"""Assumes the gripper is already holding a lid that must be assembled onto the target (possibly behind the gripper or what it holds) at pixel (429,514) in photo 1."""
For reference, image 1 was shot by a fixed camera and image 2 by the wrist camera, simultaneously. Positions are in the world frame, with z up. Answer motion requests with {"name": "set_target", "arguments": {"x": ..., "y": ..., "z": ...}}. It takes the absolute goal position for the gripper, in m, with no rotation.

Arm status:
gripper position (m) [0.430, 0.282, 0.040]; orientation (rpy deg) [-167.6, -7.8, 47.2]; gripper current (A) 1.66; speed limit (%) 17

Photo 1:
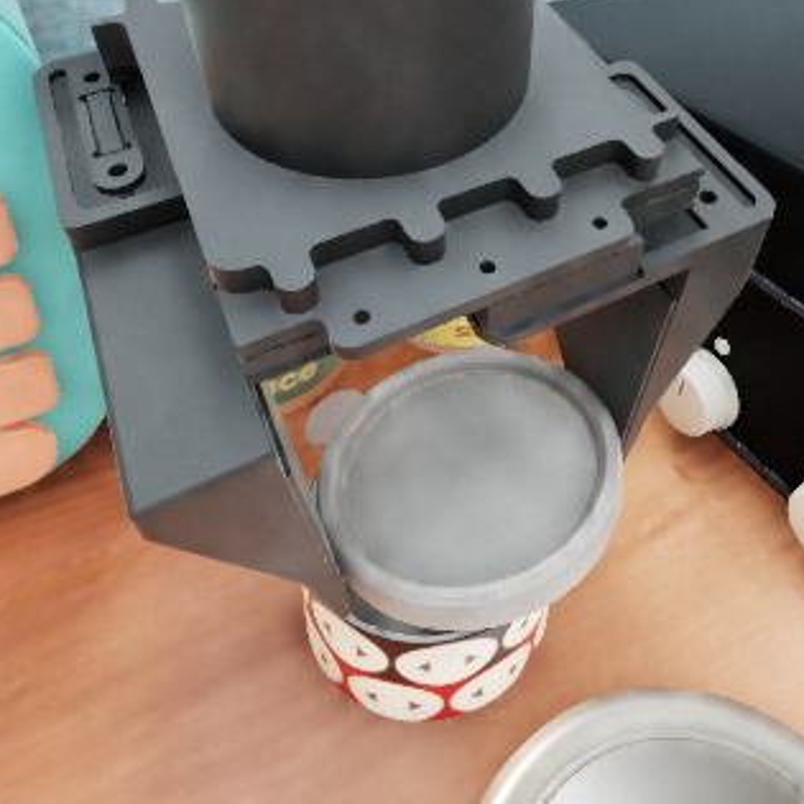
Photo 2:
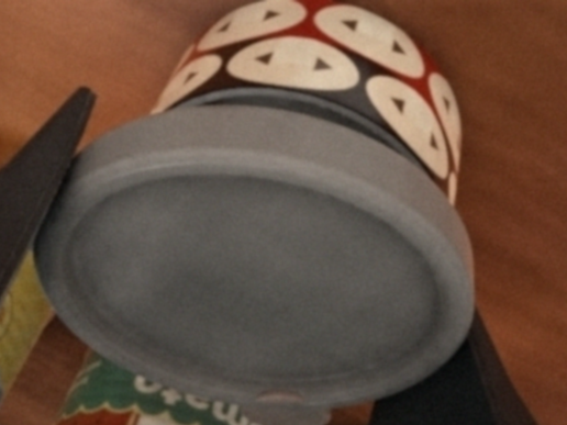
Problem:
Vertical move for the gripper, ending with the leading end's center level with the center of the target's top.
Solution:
{"name": "set_target", "arguments": {"x": 0.430, "y": 0.282, "z": 0.019}}
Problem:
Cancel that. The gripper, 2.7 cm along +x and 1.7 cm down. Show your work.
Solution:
Now at [0.430, 0.282, 0.040]
Move by [0.027, 0.000, -0.017]
x: 0.430 + 0.027 = 0.457
y: 0.282 + 0.000 = 0.282
z: 0.040 - 0.017 = 0.023
=> {"name": "set_target", "arguments": {"x": 0.457, "y": 0.282, "z": 0.023}}
